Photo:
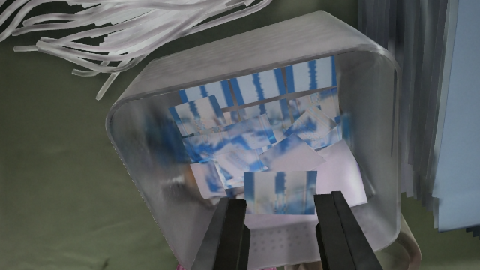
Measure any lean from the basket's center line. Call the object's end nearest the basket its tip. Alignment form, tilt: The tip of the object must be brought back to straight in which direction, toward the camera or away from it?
The tip must be brought back 9.6° toward the camera.
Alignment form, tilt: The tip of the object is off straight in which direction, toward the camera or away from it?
The tip is off straight by 9.6° away from the camera.
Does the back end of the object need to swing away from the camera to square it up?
Yes
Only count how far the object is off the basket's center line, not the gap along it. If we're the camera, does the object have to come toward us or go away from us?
away from us
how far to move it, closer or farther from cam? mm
farther, 18 mm
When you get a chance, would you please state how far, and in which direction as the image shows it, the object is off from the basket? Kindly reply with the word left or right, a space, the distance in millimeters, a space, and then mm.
right 5 mm
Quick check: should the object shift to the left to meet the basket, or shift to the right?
It should shift to the left.
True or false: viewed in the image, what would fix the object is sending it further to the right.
False
